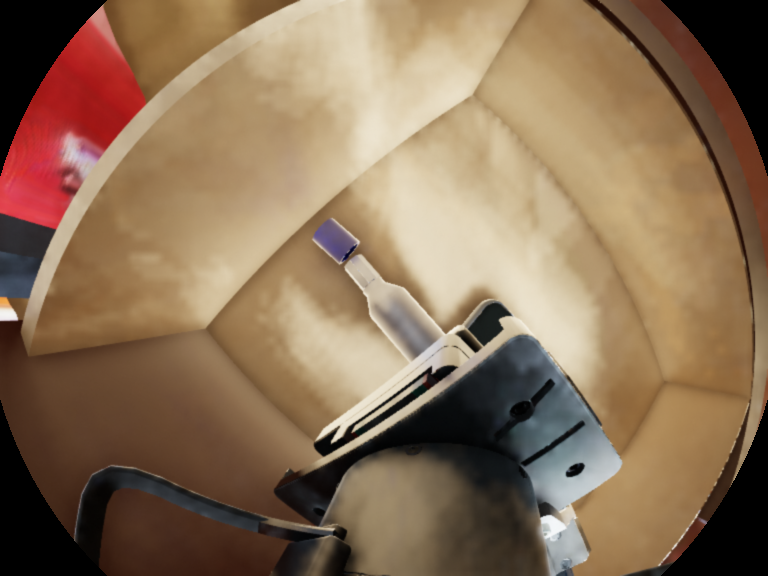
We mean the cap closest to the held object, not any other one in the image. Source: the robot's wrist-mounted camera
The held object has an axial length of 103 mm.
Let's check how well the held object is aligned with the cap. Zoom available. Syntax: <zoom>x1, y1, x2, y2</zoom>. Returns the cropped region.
<zoom>320, 240, 420, 340</zoom>
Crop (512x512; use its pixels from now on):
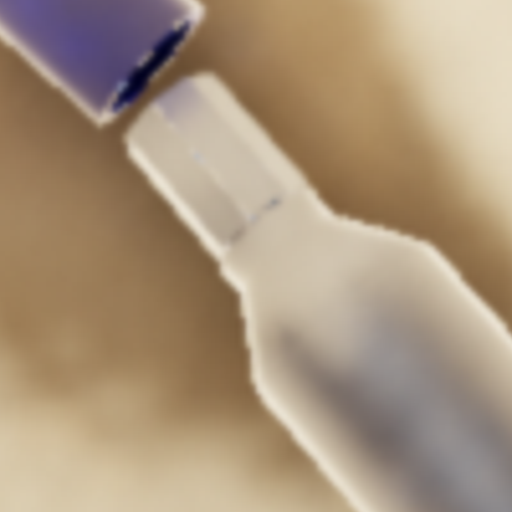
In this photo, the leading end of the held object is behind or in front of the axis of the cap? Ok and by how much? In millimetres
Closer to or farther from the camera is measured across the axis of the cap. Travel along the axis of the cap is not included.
Hard to tell from this view: somewhere between 8.0 mm in front and 10.0 mm behind. I'd look again from closer, or from another side.
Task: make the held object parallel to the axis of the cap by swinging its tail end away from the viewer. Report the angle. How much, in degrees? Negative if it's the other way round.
+15
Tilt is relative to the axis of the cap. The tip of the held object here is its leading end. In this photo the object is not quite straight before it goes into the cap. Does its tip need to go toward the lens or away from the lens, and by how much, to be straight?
Toward the lens, 15°
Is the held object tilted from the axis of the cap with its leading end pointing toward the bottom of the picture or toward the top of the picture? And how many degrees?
up, 7°
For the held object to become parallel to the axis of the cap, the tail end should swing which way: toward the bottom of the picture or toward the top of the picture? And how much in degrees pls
up, 7°
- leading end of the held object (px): (170, 113)
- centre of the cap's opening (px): (151, 66)
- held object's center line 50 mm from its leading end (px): (447, 432)
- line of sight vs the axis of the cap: 82°
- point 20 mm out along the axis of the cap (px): (279, 180)
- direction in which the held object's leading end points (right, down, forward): [-0.64, -0.73, 0.22]
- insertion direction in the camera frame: [-0.75, -0.66, -0.04]
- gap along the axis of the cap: 4.8 mm
